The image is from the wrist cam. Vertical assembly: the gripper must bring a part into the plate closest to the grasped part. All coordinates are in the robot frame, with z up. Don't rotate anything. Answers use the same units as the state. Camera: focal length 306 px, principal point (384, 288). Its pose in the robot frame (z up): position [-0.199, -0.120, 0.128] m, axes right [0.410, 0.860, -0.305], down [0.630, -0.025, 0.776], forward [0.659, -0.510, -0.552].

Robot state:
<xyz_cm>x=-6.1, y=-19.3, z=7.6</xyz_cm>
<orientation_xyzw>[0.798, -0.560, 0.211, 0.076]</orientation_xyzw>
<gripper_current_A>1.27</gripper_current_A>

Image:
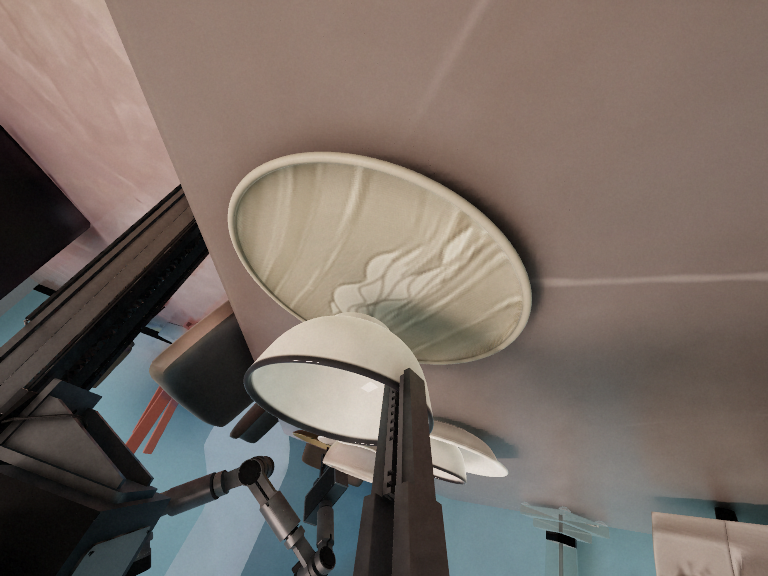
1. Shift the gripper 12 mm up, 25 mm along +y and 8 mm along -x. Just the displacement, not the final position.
x=-0.8, y=2.5, z=1.2

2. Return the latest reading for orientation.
[0.798, -0.560, 0.211, 0.076]
